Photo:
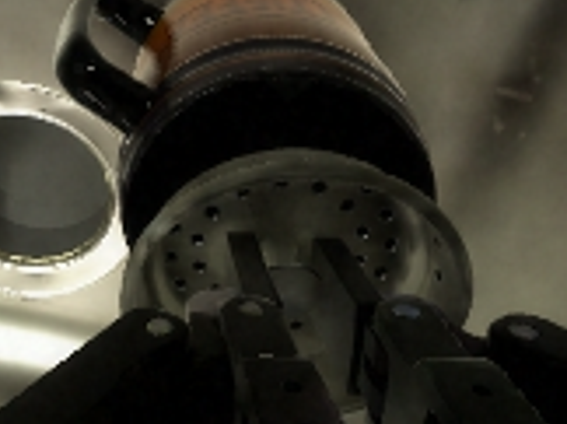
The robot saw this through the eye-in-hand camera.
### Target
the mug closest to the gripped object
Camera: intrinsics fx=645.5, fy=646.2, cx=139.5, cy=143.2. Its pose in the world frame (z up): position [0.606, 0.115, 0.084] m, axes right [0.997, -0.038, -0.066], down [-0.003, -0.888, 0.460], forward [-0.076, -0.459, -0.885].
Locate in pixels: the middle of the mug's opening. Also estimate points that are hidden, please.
x=275, y=219

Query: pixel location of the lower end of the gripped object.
x=278, y=248

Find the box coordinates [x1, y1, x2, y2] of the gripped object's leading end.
[161, 148, 400, 331]

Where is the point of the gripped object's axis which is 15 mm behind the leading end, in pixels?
x=286, y=288

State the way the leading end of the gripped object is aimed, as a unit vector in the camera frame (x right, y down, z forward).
[0.05, -0.52, 0.85]

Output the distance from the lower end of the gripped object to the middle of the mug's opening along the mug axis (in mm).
4

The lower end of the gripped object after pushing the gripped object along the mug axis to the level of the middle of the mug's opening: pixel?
x=276, y=238

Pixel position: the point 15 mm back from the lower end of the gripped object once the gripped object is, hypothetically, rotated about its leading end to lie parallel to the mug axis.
x=286, y=285

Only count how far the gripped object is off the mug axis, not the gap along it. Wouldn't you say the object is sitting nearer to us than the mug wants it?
No

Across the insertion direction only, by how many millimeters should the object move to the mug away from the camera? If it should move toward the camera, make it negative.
-6 mm

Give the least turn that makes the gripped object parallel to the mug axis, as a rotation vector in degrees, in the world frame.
[-4, -1, 0]

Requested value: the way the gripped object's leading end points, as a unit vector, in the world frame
[-0.01, 0.07, -1.00]

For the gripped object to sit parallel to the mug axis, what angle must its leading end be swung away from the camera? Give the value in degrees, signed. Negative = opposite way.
4

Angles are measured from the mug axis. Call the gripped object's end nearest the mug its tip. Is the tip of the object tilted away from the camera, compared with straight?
No

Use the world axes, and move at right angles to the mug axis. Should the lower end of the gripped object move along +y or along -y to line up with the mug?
+y

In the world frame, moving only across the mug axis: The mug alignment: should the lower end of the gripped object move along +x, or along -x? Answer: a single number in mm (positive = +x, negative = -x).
-1
